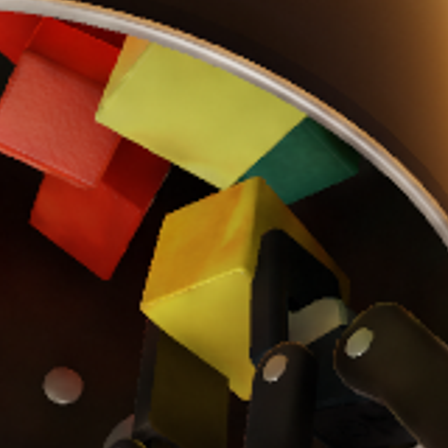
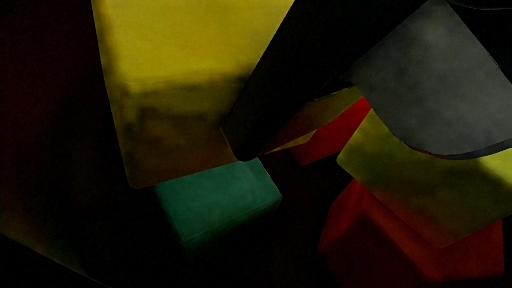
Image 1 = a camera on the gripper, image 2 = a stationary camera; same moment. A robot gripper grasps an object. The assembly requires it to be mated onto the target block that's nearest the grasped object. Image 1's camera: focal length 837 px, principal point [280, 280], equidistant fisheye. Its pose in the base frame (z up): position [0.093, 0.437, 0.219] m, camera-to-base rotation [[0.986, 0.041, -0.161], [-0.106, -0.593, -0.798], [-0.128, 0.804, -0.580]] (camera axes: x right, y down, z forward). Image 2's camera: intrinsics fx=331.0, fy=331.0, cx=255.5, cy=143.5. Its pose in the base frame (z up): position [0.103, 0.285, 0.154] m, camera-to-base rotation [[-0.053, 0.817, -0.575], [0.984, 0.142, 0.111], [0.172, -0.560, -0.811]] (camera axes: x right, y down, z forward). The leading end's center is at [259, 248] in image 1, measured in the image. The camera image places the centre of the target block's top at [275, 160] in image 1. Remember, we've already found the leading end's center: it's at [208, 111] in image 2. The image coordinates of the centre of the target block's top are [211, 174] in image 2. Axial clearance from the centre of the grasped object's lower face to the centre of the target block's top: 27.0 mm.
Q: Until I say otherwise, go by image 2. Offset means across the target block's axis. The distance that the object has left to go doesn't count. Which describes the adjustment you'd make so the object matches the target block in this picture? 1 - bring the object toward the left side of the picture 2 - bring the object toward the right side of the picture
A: 2

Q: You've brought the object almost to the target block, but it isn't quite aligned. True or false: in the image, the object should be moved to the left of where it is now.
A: False

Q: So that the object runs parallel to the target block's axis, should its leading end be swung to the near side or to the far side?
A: Near side

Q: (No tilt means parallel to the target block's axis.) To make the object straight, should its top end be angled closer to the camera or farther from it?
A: It should be angled farther from the camera.

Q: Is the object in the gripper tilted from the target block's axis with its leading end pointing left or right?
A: Left

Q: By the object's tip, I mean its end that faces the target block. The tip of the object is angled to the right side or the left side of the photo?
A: It is angled to the left side.

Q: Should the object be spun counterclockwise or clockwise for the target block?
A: Counterclockwise

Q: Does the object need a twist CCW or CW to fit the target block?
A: It needs a 5° twist CCW.

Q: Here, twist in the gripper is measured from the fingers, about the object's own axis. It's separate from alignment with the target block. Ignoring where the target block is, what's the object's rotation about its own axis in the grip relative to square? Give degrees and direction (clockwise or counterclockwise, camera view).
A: 7° clockwise

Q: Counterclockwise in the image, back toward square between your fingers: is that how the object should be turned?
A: Yes

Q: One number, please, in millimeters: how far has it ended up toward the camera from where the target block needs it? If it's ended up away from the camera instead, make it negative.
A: -1 mm

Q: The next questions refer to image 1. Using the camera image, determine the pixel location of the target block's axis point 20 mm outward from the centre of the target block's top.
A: [265, 219]

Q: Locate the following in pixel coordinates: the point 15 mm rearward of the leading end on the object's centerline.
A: [251, 295]

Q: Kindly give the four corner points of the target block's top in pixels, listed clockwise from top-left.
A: [191, 146], [284, 97], [361, 175], [268, 215]

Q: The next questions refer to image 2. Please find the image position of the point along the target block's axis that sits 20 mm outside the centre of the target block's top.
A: [217, 134]

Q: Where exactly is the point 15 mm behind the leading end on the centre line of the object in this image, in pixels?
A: [220, 64]

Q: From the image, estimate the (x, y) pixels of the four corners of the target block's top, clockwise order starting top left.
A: [138, 151], [235, 118], [285, 197], [181, 247]

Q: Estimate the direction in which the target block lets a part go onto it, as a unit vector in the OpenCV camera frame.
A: [-0.17, 0.56, 0.81]

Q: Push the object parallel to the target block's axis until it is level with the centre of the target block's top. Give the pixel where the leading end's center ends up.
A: [203, 171]

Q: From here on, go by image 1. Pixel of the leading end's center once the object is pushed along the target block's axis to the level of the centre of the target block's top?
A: [274, 167]
